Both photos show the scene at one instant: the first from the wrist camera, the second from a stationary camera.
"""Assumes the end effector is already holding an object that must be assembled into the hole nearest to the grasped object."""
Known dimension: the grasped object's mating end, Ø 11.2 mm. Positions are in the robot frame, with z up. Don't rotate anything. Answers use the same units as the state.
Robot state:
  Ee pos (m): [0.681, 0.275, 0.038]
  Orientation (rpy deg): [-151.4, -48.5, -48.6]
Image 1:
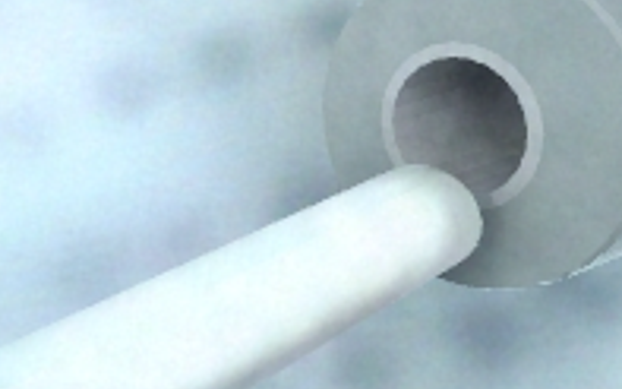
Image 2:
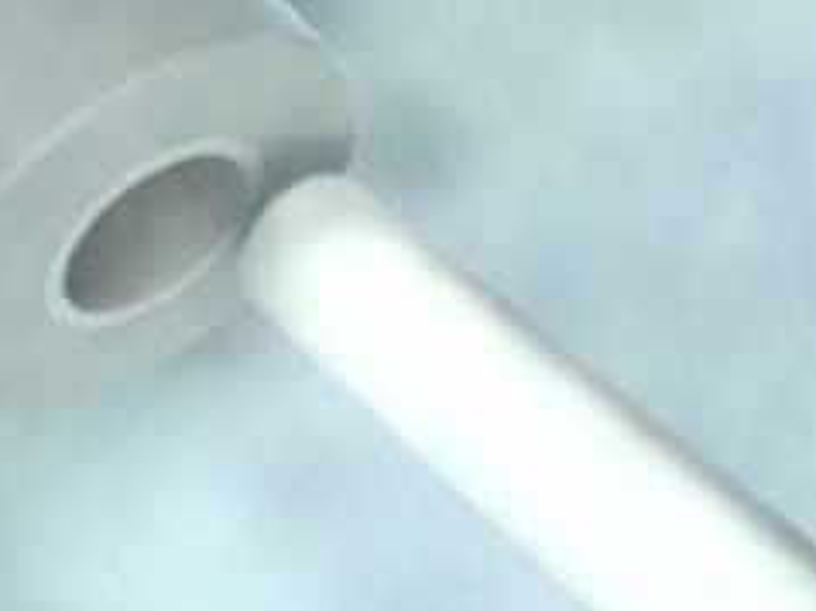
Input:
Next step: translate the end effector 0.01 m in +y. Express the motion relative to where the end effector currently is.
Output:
[0.000, 0.010, 0.000]
